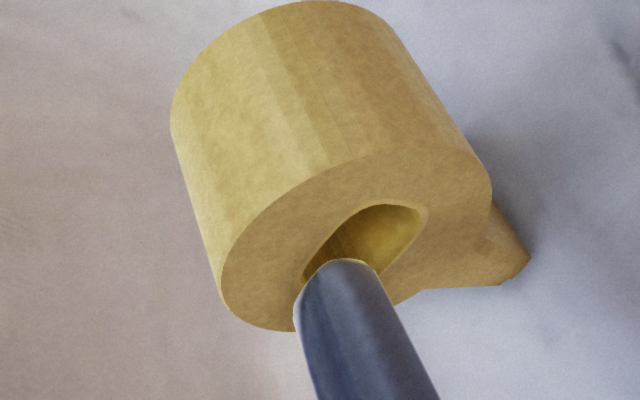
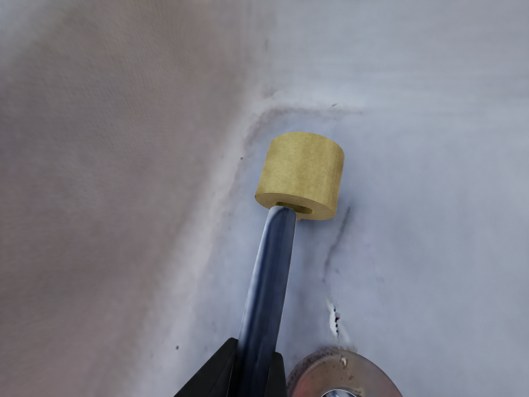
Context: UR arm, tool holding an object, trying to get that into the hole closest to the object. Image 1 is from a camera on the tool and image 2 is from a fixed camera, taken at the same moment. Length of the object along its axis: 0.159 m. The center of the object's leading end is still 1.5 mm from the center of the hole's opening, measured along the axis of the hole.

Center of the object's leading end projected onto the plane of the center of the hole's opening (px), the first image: [321, 267]
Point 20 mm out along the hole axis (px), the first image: [426, 392]
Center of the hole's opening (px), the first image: [360, 251]
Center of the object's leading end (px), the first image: [325, 276]
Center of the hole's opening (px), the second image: [293, 208]

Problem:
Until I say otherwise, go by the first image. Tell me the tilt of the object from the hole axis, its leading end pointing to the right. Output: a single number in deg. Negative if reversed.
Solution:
0.4

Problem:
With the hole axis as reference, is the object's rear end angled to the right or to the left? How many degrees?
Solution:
Left, 0.4 deg
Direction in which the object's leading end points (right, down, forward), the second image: [0.22, -0.92, 0.33]
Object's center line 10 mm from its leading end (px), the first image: [352, 342]
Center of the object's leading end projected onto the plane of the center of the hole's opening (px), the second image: [285, 204]
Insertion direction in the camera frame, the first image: [-0.33, -0.74, 0.59]

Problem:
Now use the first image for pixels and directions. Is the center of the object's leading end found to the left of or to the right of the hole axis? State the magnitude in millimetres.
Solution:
Left, 5 mm

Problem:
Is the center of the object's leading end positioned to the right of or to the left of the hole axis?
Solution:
Left
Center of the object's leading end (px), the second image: [284, 207]

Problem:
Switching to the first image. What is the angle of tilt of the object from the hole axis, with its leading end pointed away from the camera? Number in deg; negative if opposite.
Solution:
3.5
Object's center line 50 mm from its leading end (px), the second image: [258, 336]
